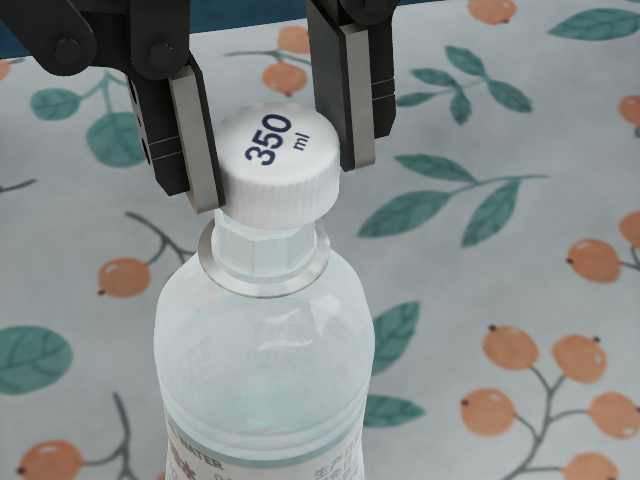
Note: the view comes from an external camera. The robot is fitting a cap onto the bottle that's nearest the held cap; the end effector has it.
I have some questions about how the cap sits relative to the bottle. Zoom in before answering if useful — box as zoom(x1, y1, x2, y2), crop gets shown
zoom(130, 100, 330, 300)
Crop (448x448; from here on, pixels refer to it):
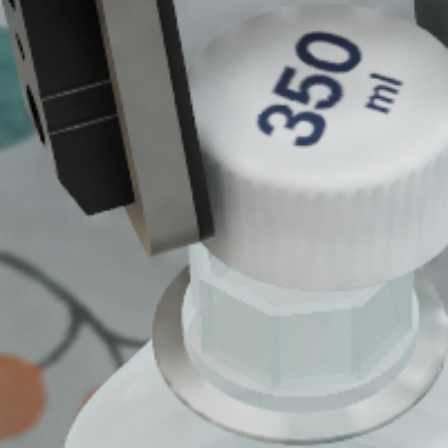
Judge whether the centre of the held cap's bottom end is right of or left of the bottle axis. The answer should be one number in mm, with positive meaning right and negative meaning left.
+2.8
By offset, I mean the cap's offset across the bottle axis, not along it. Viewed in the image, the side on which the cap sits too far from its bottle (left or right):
Right
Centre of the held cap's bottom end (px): [326, 195]
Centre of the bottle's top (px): [299, 235]
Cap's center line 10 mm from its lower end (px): [324, 121]
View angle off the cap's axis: 48°
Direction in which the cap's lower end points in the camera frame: [-0.01, 0.72, 0.69]
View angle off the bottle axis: 46°
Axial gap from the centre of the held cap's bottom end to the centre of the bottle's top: 6.3 mm
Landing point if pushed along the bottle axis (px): [326, 238]
